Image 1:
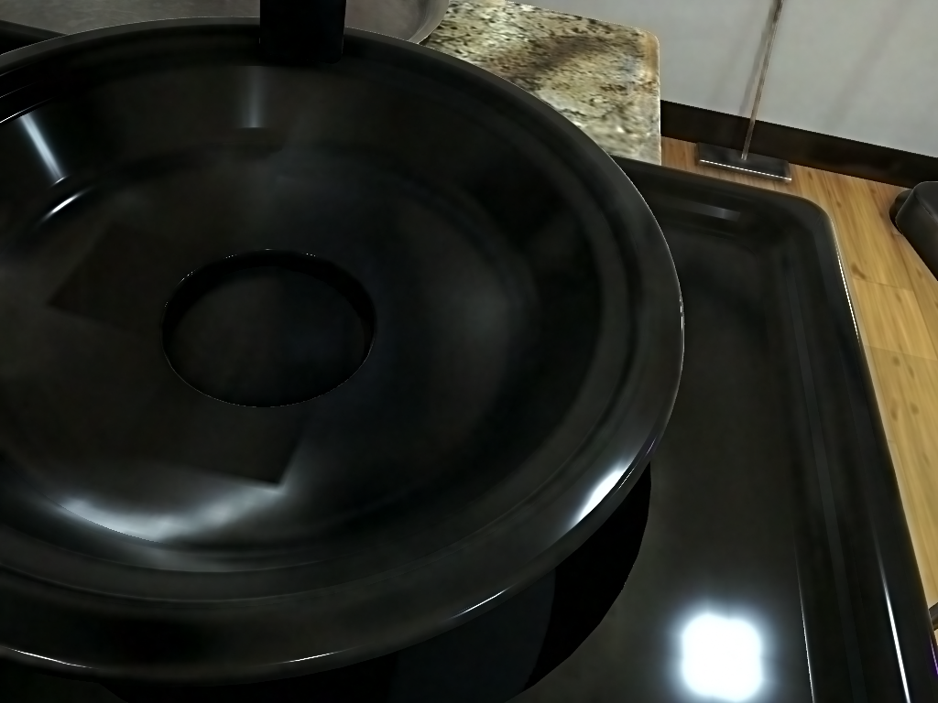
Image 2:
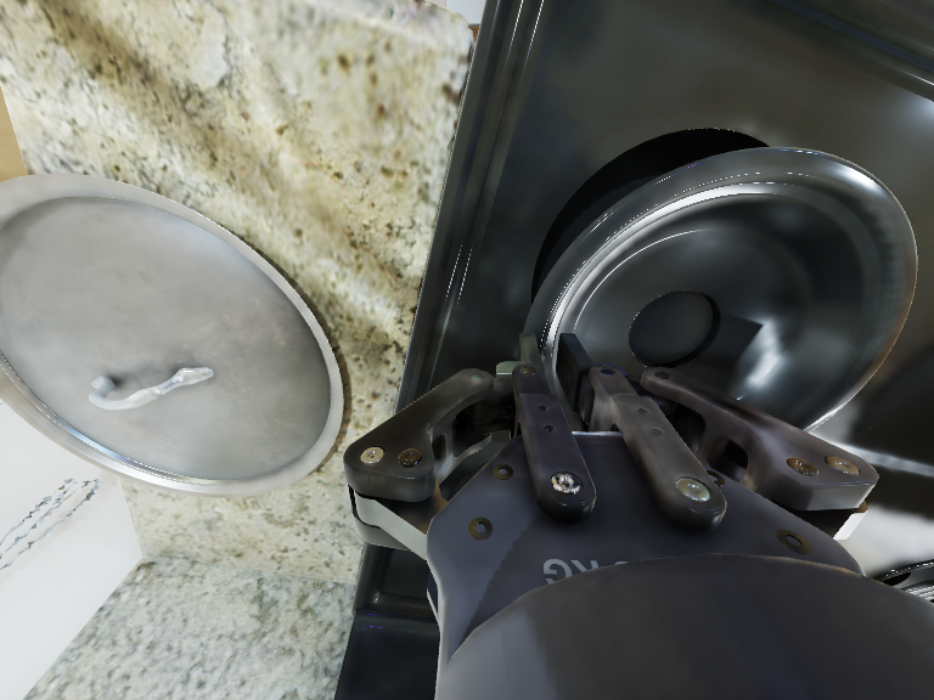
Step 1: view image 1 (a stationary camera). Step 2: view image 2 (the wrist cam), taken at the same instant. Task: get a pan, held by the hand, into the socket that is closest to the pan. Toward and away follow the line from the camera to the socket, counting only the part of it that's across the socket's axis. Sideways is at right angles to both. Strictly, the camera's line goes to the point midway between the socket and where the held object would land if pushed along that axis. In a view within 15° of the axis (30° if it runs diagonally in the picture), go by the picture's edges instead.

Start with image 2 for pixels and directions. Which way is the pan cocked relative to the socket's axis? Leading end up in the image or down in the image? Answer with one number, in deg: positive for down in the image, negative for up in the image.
1.3
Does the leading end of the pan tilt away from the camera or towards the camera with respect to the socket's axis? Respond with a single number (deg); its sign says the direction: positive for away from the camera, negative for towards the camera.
-0.6
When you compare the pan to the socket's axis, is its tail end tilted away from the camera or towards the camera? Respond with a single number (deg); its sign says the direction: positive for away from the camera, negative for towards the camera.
0.6
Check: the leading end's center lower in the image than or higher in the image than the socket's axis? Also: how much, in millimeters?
Lower, 17 mm
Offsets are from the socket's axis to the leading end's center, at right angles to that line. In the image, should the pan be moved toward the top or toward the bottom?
Top
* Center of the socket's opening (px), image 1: (344, 414)
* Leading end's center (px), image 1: (271, 334)
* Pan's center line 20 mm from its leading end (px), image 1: (268, 273)
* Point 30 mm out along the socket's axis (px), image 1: (346, 336)
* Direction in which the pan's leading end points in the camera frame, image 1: [-0.15, 0.66, 0.73]
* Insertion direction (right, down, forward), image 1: [-0.13, 0.68, 0.72]
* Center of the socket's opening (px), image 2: (662, 284)
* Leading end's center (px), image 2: (669, 328)
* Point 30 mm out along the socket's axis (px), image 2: (688, 301)
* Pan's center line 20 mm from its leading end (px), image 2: (689, 343)
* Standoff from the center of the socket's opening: 26 mm
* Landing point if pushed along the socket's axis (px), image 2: (649, 311)
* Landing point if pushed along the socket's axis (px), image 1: (277, 402)
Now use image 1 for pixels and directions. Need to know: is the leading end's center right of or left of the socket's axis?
Left
